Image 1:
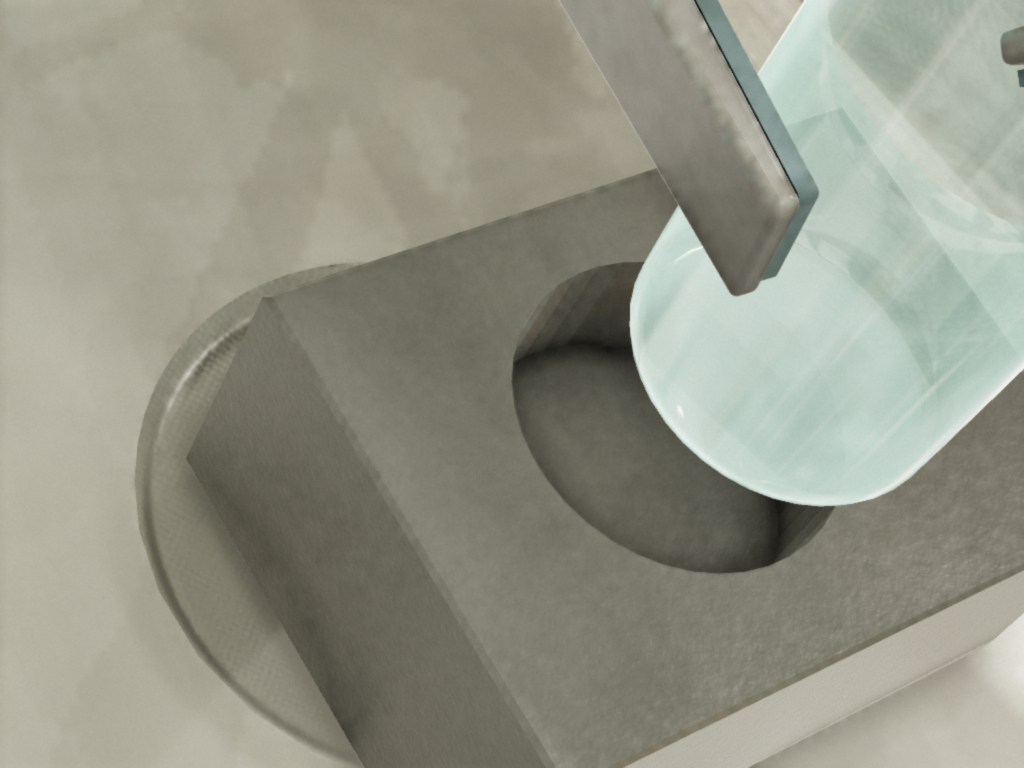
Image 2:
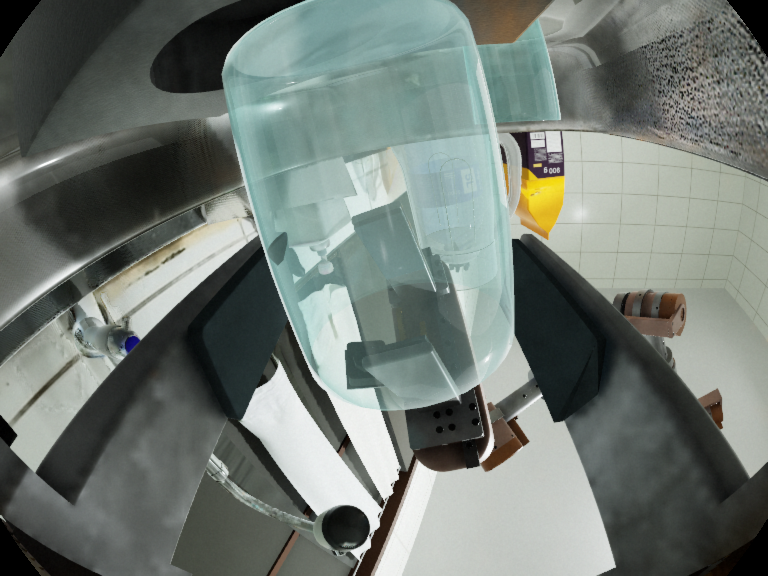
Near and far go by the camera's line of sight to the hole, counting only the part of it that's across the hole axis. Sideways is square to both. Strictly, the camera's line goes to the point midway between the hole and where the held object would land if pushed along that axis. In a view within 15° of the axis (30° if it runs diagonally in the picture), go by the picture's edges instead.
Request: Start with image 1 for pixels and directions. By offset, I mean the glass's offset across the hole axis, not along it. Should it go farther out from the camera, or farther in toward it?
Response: Farther in toward the camera, 15.3 mm.
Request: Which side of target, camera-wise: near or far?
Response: Far.
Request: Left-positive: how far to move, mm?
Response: 7.1 mm
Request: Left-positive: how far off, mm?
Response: -7.1 mm
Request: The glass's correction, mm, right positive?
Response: -7.1 mm
